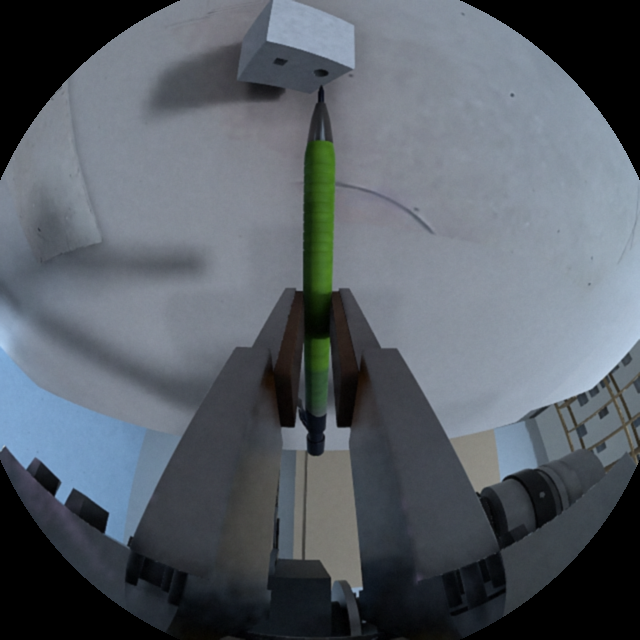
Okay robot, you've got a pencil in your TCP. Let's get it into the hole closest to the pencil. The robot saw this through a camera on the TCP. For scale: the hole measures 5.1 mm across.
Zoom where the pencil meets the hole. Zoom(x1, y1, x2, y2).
zoom(260, 40, 370, 150)
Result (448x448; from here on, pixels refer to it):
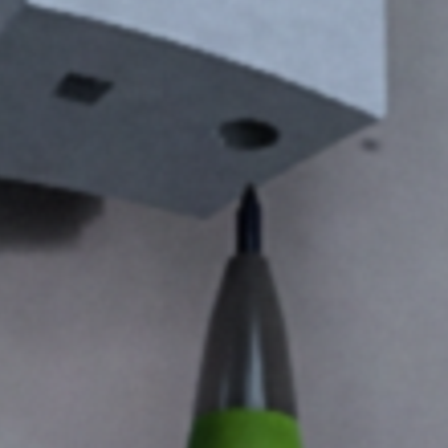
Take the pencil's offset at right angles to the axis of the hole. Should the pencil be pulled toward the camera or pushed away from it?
pulled
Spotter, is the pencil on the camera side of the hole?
No
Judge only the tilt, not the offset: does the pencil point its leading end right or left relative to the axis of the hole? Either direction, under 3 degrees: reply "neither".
neither
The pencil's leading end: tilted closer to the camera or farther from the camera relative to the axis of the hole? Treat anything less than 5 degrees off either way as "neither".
neither
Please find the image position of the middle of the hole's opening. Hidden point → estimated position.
(246, 135)
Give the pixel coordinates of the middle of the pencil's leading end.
(250, 183)
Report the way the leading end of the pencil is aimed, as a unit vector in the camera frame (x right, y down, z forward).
[0.02, -0.91, -0.41]
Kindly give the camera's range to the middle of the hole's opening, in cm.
8.8 cm
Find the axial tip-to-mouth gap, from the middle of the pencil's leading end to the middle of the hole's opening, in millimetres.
3 mm
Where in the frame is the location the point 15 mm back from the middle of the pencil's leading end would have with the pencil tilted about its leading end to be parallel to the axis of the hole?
(244, 336)
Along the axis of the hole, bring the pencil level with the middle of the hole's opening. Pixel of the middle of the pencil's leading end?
(251, 158)
